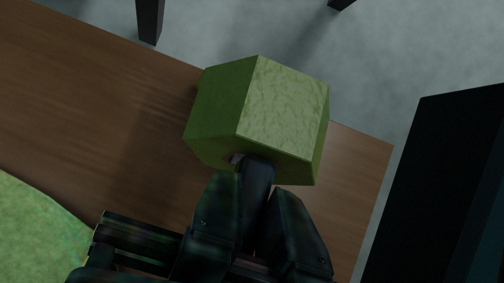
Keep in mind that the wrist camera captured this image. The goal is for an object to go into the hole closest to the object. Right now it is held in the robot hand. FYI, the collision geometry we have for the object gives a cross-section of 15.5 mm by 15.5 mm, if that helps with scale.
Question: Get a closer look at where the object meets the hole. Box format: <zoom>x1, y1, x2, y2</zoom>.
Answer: <zoom>200, 70, 340, 210</zoom>
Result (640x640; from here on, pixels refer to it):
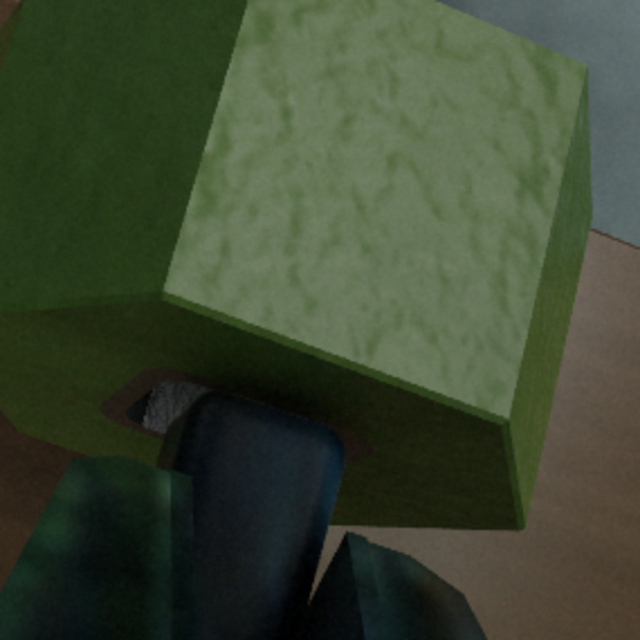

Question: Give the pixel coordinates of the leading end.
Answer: [261, 420]

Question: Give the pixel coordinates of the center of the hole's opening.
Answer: [232, 429]

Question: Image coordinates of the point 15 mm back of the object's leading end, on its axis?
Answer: [218, 569]

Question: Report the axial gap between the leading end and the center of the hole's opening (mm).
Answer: 2.2 mm

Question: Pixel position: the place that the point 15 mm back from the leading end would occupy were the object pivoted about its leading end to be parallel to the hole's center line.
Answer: [220, 570]

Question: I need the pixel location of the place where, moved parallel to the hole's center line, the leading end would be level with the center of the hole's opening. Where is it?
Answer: [266, 398]

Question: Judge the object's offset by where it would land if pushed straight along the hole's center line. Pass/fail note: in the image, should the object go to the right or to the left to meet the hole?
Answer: To the left

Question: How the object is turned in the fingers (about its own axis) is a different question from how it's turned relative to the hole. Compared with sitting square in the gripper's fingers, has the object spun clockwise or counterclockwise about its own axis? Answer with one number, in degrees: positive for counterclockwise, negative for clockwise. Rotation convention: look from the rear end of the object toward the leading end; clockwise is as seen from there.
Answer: 1

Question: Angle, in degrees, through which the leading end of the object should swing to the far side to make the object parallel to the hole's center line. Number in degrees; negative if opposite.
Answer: 0

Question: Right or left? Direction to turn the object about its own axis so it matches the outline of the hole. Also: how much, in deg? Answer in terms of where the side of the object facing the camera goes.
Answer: Right, 4°

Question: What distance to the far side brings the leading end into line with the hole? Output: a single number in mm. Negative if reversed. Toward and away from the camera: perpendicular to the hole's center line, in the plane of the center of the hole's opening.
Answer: 12.7

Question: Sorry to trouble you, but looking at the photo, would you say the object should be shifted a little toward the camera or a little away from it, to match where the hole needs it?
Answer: away
